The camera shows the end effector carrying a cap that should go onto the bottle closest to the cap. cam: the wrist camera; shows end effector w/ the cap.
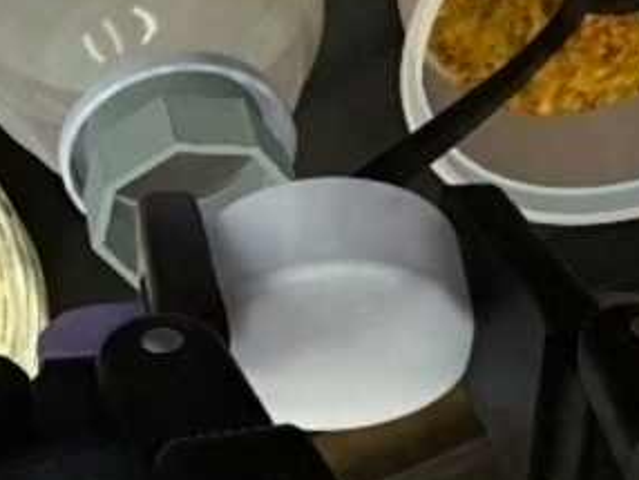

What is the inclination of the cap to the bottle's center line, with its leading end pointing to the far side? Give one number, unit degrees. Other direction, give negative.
-3
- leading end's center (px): (320, 267)
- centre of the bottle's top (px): (197, 222)
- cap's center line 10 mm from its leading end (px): (328, 331)
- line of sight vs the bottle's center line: 45°
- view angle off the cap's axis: 52°
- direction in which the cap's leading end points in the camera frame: [0.06, -0.72, 0.69]
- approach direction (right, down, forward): [-0.10, -0.64, 0.77]

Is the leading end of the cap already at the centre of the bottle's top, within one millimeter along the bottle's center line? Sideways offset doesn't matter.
no
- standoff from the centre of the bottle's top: 12.8 mm
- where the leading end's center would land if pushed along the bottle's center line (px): (294, 199)
